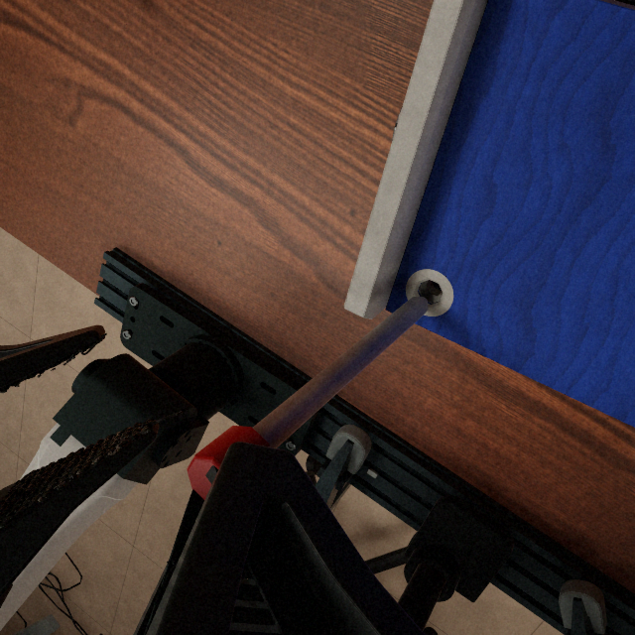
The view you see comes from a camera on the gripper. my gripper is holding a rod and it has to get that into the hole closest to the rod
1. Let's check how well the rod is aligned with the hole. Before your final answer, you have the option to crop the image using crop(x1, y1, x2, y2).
crop(380, 230, 480, 330)
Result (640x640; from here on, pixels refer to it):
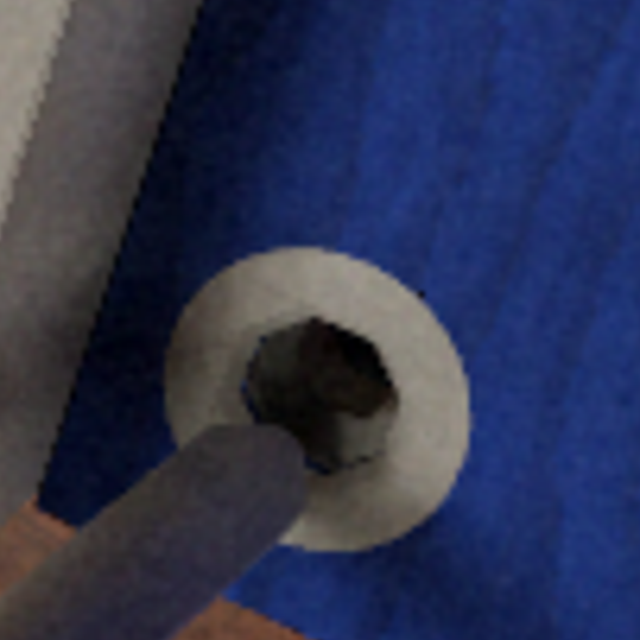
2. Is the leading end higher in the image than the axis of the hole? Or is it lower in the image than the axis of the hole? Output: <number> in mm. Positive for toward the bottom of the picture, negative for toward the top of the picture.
2.4
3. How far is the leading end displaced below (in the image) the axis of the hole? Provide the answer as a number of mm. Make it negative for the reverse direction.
2.4
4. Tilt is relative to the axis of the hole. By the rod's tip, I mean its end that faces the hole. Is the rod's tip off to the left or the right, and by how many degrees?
The right, 2°
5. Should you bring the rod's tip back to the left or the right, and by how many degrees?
The left, 2°
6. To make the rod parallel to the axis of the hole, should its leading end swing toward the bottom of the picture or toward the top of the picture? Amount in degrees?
1° up
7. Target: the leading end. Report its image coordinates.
(277, 454)
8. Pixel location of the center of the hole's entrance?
(314, 401)
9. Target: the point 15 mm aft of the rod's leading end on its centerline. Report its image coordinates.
(173, 544)
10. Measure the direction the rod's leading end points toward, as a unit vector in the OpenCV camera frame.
[0.50, -0.34, 0.80]
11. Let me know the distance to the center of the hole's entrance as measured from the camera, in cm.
24.2 cm
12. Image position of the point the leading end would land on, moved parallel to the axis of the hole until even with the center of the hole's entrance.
(295, 437)
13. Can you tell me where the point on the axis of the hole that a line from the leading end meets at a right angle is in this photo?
(296, 418)
